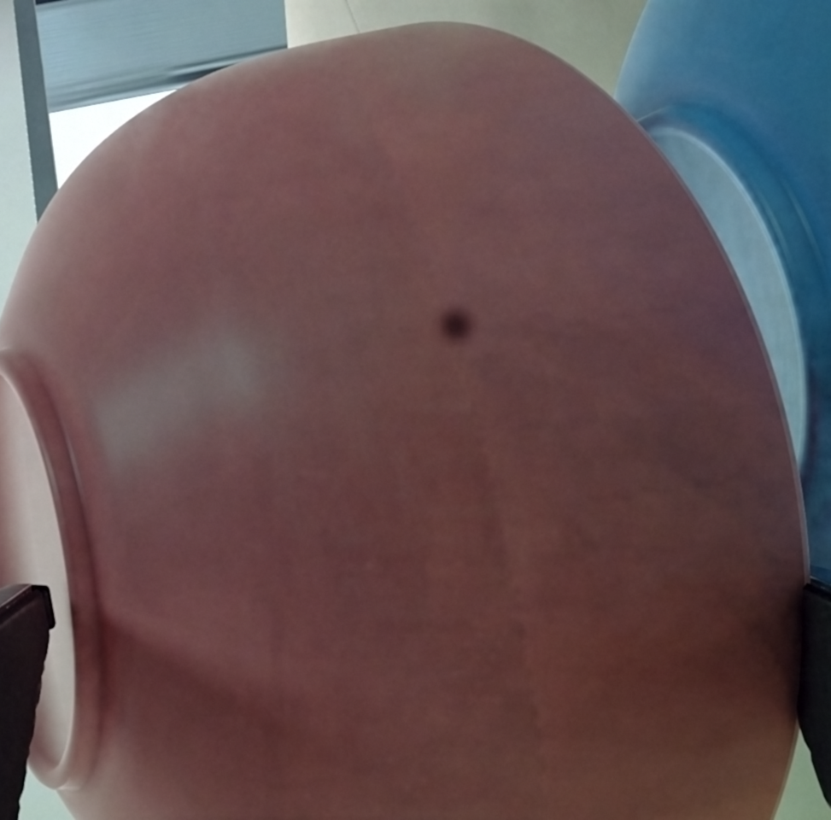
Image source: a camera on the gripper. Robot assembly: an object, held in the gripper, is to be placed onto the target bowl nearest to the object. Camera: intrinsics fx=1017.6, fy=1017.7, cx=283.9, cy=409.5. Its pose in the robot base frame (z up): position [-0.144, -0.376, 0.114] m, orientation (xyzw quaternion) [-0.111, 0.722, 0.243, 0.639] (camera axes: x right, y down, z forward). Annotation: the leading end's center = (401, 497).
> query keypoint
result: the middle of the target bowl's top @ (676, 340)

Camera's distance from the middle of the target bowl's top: 13.1 cm
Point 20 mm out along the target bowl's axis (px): (515, 375)
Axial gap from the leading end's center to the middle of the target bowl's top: 31.2 mm
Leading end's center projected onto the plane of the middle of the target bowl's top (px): (600, 453)
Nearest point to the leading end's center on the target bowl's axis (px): (424, 394)

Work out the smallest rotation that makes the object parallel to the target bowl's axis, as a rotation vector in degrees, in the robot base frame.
[-16, 19, 0]

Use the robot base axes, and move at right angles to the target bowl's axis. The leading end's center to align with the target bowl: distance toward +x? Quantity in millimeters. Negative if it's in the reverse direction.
-20.9

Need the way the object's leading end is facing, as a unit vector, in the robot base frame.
[0.32, 0.27, -0.91]

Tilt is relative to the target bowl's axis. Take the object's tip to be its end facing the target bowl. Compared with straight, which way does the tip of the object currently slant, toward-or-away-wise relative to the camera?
Away from the camera

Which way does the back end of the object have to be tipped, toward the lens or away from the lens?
Away from the lens

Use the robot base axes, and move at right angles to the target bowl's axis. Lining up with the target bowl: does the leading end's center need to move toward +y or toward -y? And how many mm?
28.9 mm -y

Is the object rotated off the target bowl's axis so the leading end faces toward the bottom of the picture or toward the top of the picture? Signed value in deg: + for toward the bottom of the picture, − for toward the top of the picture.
3

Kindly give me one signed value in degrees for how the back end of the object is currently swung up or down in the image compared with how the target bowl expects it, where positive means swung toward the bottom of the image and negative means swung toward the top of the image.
-3°

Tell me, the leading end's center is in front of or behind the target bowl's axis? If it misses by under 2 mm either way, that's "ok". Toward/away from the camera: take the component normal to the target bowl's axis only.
Behind

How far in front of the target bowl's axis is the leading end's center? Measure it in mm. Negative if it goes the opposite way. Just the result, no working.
-33.4
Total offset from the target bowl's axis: 35.7 mm
